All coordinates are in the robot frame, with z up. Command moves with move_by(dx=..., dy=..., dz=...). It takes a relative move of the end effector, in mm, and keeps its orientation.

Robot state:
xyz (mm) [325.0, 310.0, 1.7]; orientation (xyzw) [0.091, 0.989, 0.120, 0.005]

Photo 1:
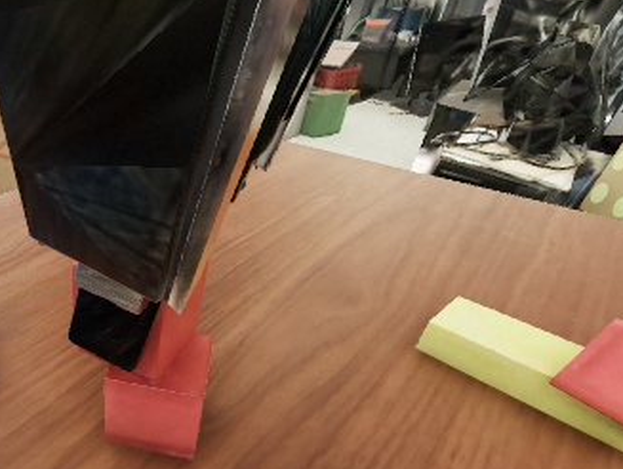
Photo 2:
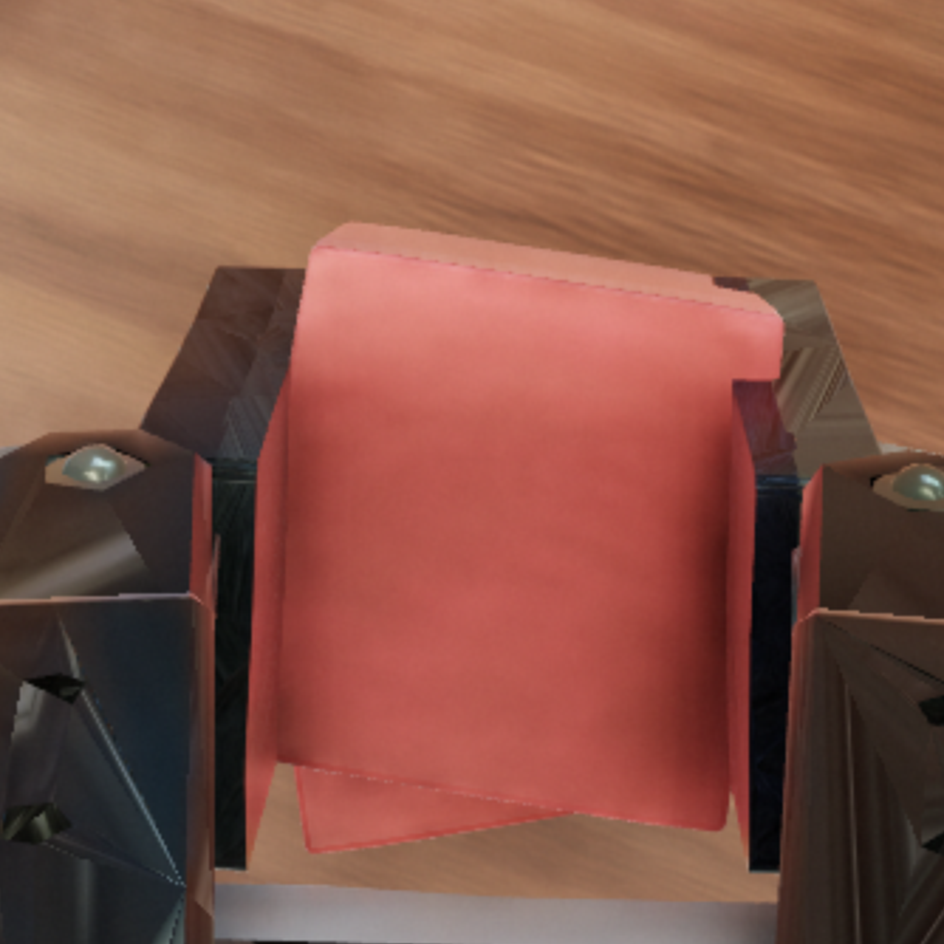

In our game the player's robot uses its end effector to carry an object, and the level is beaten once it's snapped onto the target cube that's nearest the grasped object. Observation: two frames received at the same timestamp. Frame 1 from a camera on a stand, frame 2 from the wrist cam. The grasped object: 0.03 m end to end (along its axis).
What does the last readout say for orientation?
[0.091, 0.989, 0.120, 0.005]
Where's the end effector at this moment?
[325.0, 310.0, 1.7]
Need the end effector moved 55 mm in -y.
move_by(dx=0.0, dy=-55.0, dz=0.0)
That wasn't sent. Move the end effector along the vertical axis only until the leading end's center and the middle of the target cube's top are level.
move_by(dx=0.0, dy=0.0, dz=-0.7)
